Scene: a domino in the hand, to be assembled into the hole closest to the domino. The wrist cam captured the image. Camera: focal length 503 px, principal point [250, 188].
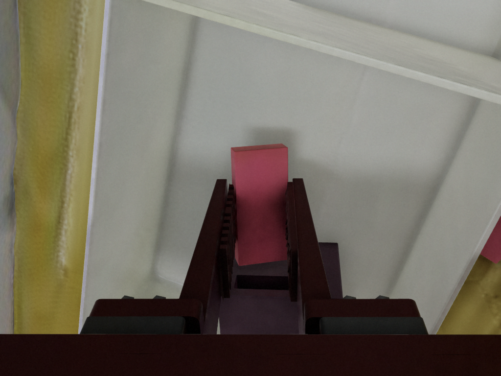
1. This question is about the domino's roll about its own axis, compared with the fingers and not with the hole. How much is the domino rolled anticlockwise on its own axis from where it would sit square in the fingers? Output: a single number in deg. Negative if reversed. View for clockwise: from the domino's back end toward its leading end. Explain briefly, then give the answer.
Across its leading end, its midline runs from [236, 262] to [286, 256]
Square in the fingers, that would run from [236, 259] to [287, 258]
So it's rolled about 16° anticlockwise
So: 16
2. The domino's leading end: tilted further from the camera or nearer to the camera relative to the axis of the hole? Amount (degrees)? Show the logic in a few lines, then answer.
If it were straight, the domino would be seen about 57° from end-on
It's seen about 65° from end-on
Its back end leans 65 - 57 = 8° further from the camera, so its leading end points nearer to the camera
So: 8° nearer
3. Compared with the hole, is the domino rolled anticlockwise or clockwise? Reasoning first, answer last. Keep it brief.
Across its leading end, its midline runs from [236, 262] to [286, 256]
Matched to the hole, that would run from [236, 258] to [287, 259]
So it's rolled about 20° anticlockwise
So: anticlockwise
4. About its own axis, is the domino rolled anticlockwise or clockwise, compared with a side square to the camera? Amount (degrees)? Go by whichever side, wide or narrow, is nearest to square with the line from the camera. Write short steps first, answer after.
Across its leading end, its midline runs from [236, 262] to [286, 256]
Square to the camera, that would run from [236, 259] to [287, 258]
So it's rolled about 14° anticlockwise
So: 14° anticlockwise
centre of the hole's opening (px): [262, 282]
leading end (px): [261, 259]
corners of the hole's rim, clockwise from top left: [236, 274], [290, 276], [289, 290], [233, 288]
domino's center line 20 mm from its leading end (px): [260, 211]
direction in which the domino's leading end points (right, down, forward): [0.03, 0.95, 0.30]
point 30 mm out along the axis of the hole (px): [259, 215]
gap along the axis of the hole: 8.9 mm
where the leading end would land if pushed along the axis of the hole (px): [262, 278]
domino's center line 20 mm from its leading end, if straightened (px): [259, 214]
